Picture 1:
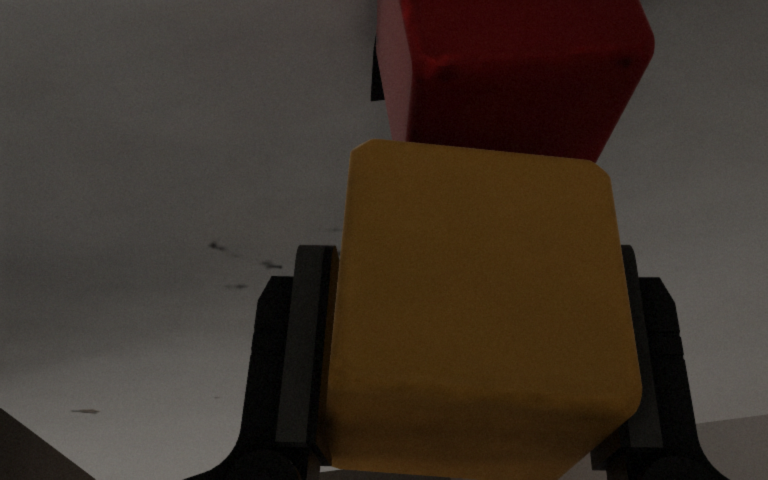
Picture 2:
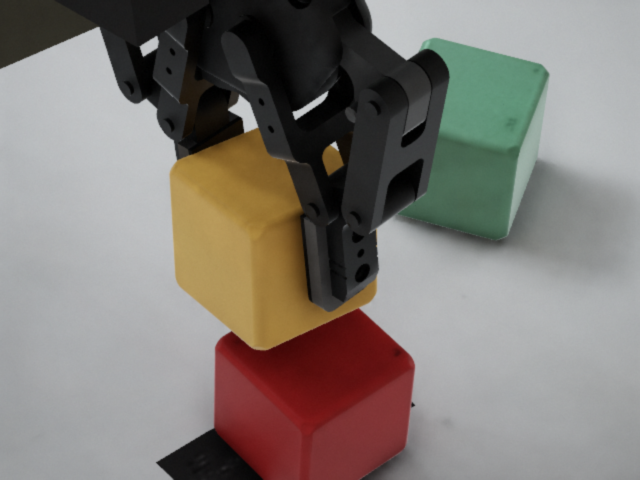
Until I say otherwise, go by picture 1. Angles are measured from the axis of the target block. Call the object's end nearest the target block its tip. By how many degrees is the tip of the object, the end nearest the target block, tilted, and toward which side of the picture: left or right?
9° to the right
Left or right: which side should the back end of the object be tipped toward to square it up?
Right
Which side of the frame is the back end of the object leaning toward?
Left
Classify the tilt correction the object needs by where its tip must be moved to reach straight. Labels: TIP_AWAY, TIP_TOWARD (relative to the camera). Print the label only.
TIP_TOWARD
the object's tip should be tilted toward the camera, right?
yes
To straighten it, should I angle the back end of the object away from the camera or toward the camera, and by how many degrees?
Away from the camera, 9 degrees
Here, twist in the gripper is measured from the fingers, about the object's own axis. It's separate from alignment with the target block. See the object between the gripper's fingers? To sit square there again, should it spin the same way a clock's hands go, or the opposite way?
It should spin the opposite way to a clock's hands, by 8°.
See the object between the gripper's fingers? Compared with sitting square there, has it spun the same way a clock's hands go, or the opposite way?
It has spun the same way as a clock's hands, by 8°.
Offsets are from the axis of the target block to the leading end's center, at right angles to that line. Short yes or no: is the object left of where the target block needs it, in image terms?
Yes
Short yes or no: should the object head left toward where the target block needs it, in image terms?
No
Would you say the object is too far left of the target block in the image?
Yes
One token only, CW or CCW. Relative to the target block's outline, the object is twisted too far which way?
CW
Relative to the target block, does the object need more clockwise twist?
No.
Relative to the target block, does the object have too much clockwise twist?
Yes.
